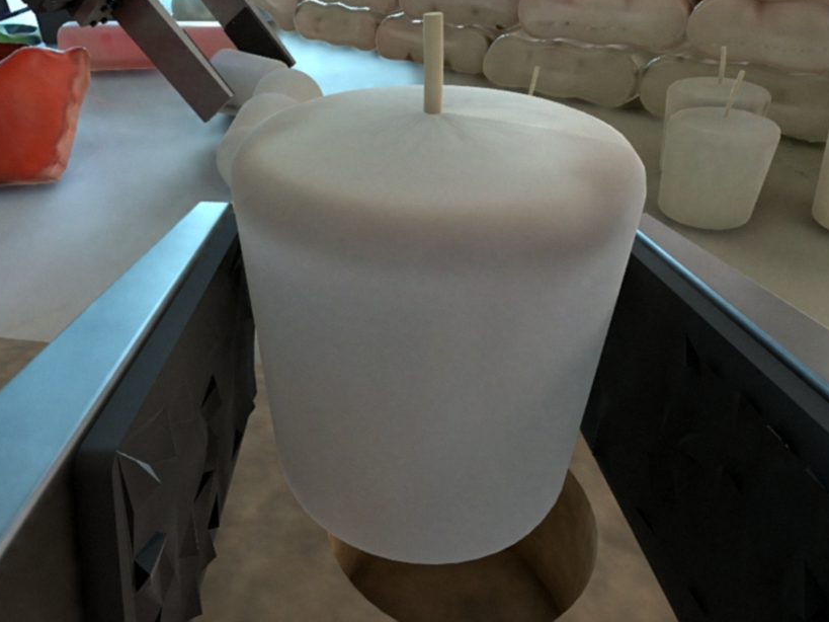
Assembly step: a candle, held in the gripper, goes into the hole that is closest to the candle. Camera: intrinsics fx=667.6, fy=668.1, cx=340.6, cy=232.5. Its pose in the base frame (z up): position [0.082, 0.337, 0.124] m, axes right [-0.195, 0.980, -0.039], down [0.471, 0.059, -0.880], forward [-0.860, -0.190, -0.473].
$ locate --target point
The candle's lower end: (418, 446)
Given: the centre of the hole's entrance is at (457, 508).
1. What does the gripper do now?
Shift the candle 0.54 cm to the right and 0.81 cm away from the viewer. Then guide it straight in.
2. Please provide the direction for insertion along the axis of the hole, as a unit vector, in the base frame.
[0.00, 0.00, -1.00]
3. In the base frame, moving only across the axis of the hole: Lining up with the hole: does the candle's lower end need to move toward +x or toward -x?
-x
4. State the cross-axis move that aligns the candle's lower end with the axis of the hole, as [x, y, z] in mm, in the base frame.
[-8.2, 5.2, 0.0]
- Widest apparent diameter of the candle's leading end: 283 px
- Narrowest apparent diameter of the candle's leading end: 210 px
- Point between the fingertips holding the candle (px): (415, 313)
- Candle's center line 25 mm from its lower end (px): (426, 268)
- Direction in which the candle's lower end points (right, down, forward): [0.02, 0.89, 0.46]
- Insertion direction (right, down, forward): [0.04, 0.88, 0.47]
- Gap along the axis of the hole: 1.97 cm
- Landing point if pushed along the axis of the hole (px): (415, 553)
